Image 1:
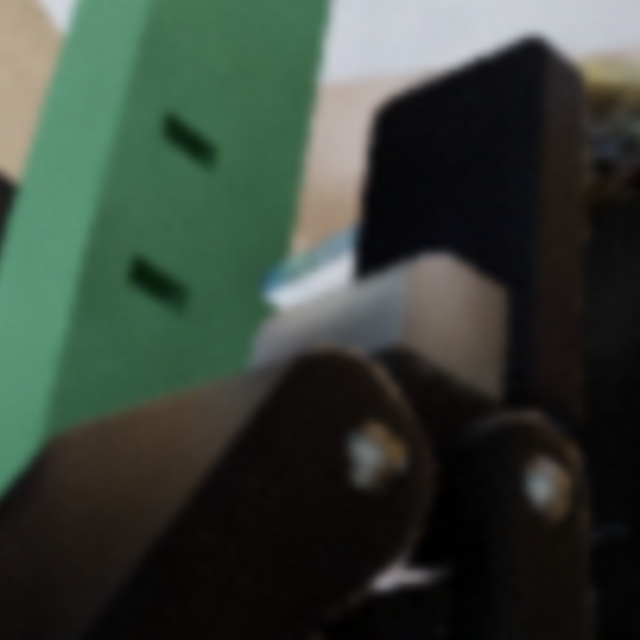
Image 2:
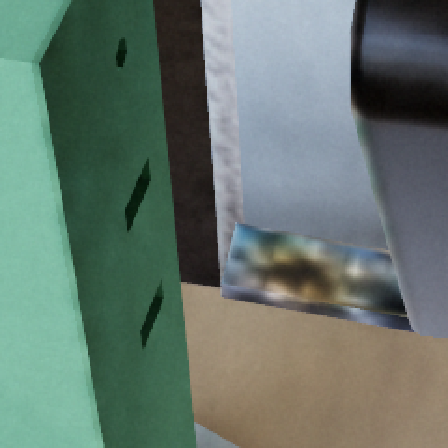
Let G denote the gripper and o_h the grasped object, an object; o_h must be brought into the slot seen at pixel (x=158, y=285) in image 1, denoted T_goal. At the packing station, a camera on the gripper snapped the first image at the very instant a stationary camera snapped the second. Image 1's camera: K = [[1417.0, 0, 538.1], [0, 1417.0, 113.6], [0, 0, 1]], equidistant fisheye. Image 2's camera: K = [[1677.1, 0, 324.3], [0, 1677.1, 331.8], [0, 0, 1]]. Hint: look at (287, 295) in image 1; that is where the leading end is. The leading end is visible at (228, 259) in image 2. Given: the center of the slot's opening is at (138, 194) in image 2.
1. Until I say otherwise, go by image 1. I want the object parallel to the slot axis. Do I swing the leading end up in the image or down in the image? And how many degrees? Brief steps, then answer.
Leading end at (287, 295)
30 mm back along its center line: (489, 193)
If it were straight, that would be at (499, 223)
The difference has a component of 32.0 px up in the image
At about 9.54 px/mm, that's 32.0 / 9.54 = 3.4 mm
Its rear end leans asin(3.4 / 30) = 7° that way, so its leading end points down in the image
=> Up, 7 degrees
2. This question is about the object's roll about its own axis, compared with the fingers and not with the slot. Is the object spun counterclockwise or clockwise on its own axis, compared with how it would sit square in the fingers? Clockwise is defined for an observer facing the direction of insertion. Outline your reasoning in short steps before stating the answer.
Across its leading end, its midline runs from (286, 284) to (288, 307)
Square in the fingers, that would run from (288, 284) to (286, 307)
So it's rolled about 9° counterclockwise
=> Counterclockwise
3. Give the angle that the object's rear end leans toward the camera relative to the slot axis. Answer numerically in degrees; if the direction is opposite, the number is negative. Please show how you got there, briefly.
If it were straight, the object would be seen about 51° from end-on
It's seen about 52° from end-on
Its rear end leans 52 - 51 = 1° away from the camera, so its leading end points toward the camera
=> -1
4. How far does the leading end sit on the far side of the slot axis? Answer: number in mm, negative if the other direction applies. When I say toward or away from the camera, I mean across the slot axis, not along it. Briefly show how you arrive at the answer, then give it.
Image 1: leading end at (287, 295), slot at (158, 285)
Image 2: leading end at (228, 259), slot at (138, 194)
Let g be the gap along the axis, d the offset away from image 1's camera, and s the offset downward in image 1
s ≈ 6.1 mm
In image 1 it looks 13.6 mm out along the axis: 0.72 g + 0.69 d - 0.02 s = 13.6
In image 2 it looks 5.6 mm across the axis (down is positive): 1.0 d - 0.05 s = 5.6
Solving: g = 13.4 mm, d = 5.9 mm
=> +5.9
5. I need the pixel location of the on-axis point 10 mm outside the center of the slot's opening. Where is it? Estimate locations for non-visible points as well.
(218, 263)
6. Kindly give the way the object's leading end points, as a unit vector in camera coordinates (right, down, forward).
[-0.80, 0.42, 0.43]
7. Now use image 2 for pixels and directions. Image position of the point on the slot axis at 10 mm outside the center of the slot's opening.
(220, 208)
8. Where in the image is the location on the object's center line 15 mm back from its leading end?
(358, 284)
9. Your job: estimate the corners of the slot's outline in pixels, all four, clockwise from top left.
(148, 155), (150, 179), (127, 234), (124, 210)
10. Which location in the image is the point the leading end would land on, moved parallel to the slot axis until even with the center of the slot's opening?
(115, 240)
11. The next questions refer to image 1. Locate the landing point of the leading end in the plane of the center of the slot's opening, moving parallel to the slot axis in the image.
(207, 322)
